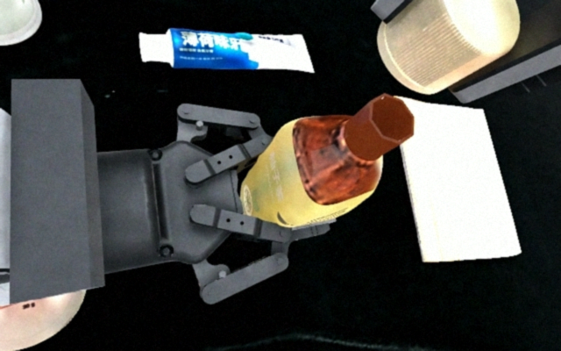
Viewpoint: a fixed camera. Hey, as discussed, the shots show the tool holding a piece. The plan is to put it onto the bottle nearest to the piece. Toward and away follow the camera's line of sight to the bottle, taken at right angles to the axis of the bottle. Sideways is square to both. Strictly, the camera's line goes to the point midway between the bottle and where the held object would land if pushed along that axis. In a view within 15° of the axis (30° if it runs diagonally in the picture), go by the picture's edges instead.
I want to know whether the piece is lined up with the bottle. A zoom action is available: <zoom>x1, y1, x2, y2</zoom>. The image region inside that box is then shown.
<zoom>261, 0, 561, 300</zoom>
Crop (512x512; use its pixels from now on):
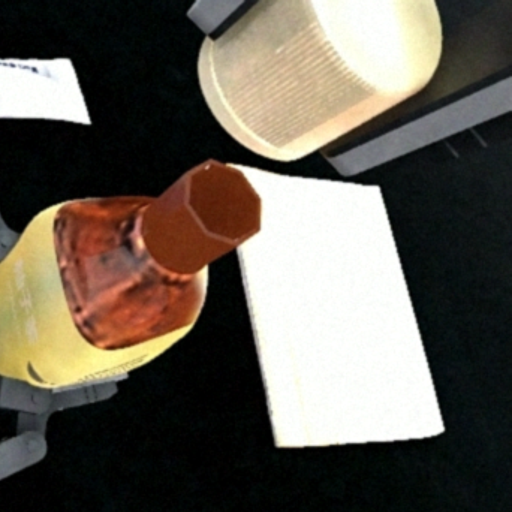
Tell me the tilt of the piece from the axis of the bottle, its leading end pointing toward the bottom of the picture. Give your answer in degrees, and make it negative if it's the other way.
-8
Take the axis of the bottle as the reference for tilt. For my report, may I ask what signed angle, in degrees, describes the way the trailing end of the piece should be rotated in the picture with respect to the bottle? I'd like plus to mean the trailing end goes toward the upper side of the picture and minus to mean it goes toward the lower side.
+8°
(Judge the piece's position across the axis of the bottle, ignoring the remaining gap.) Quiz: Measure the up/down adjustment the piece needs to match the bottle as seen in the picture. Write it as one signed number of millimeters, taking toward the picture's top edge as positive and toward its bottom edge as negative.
-14.6 mm
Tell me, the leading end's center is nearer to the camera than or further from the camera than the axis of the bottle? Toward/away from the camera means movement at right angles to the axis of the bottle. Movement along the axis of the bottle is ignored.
nearer
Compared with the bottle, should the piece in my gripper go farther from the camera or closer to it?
It should go farther from the camera.
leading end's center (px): [259, 89]
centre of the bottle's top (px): [224, 201]
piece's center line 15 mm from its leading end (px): [324, 45]
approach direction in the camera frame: [-0.31, 0.29, 0.90]
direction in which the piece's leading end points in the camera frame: [-0.35, 0.15, 0.92]
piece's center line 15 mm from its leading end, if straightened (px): [320, 34]
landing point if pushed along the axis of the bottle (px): [174, 168]
